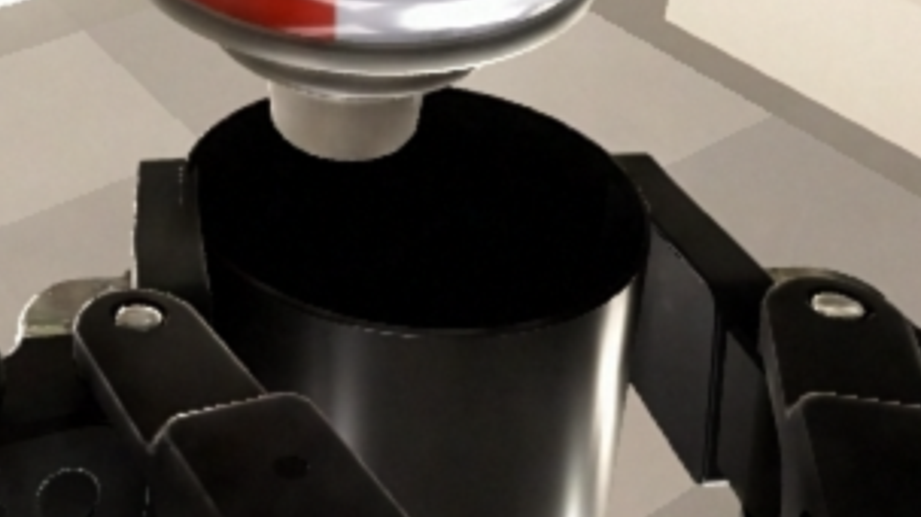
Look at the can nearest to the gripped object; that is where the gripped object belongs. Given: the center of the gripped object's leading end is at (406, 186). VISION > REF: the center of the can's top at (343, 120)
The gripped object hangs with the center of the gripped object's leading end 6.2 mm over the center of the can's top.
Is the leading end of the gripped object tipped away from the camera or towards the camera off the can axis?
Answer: Away
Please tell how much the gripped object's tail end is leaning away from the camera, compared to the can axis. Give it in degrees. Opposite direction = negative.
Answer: -6.5
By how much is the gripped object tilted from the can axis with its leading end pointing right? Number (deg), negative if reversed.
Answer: -1.7
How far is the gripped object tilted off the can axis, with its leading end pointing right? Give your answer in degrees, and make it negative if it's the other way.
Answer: -1.7
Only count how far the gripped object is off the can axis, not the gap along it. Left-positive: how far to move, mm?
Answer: 7.8 mm
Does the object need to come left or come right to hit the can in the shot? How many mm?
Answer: Left, 7.8 mm
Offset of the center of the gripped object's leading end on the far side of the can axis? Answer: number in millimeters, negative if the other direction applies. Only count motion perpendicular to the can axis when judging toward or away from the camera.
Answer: -2.9
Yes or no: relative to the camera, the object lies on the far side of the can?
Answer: No
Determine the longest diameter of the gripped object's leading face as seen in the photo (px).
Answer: 474 px
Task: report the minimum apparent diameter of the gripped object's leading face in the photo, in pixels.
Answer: 250 px
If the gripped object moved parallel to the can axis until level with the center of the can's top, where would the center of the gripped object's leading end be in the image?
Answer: (410, 142)
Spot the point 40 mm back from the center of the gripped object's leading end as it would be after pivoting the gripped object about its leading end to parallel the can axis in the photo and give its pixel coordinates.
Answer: (382, 427)
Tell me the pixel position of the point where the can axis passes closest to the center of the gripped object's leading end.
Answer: (340, 162)
